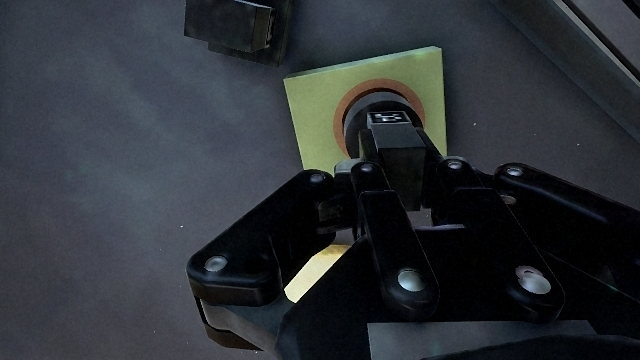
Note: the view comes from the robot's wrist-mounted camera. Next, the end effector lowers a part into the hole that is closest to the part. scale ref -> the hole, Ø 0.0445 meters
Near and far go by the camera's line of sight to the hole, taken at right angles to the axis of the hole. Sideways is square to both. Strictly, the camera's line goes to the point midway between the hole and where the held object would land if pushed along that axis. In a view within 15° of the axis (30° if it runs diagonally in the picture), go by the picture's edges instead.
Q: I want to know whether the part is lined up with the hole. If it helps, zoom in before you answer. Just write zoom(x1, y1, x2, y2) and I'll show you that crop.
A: zoom(310, 70, 490, 250)
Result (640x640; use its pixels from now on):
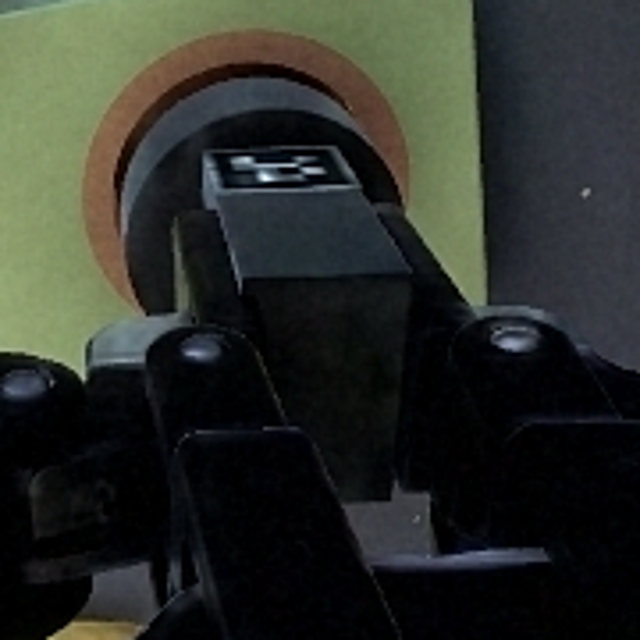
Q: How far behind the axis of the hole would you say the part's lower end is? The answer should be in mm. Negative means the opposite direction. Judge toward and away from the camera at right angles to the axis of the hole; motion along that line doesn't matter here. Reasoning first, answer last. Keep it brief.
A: Leading end at [249, 205], hole at [244, 196]
Gap along the axis ≈ 6.4 mm
Pushed straight in, it lands at [245, 194]
Its miss has a component of 1.8 px toward the viewer
Scale that way ≈ 5.73 px/mm
Offset = 1.8 / 5.73 = 0.3 mm
Answer: -0.3
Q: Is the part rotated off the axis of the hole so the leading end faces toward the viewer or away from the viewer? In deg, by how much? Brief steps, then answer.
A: If it were straight, the part would be seen about 17° from end-on
It's seen about 20° from end-on
Its rear end leans 20 - 17 = 3° away from the viewer, so its leading end points toward the viewer
Answer: 3° toward
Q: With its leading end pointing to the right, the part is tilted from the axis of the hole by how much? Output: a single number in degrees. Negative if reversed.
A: -1
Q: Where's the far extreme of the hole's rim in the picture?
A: [282, 313]
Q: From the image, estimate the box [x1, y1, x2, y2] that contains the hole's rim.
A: [112, 62, 378, 320]
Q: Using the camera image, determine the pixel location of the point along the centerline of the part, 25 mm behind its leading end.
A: [270, 261]
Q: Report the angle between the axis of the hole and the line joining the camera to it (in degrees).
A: 17
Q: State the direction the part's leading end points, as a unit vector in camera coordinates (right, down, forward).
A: [0.03, -0.46, 0.89]
